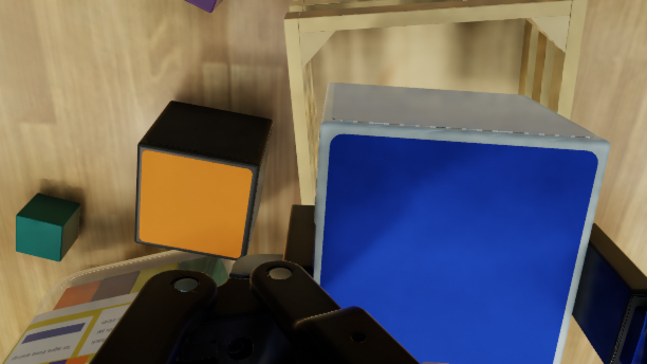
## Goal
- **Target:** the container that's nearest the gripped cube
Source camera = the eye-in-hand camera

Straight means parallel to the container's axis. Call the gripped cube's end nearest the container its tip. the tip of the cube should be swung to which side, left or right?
right

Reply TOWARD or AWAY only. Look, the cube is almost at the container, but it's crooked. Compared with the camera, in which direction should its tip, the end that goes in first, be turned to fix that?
TOWARD

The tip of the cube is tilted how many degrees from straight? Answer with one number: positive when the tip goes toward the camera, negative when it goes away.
-10.1°

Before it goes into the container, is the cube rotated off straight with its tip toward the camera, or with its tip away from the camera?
It's rotated with its tip away from the camera.

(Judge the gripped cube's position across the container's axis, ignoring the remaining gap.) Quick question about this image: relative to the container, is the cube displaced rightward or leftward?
It's displaced leftward.

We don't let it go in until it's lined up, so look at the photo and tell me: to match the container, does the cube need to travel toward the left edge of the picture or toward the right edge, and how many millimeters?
Toward the right edge, 3.6 mm

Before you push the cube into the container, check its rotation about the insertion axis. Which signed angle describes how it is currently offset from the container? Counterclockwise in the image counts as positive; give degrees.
-7.2°

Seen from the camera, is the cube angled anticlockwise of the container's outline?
No

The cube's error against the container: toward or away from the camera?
Toward

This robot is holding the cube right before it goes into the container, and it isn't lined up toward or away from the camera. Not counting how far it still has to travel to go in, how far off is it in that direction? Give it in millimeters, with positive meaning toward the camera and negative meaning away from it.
+22.3 mm

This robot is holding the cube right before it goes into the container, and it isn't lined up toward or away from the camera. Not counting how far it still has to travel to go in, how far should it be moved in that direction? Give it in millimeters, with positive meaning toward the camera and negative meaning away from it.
-22.3 mm
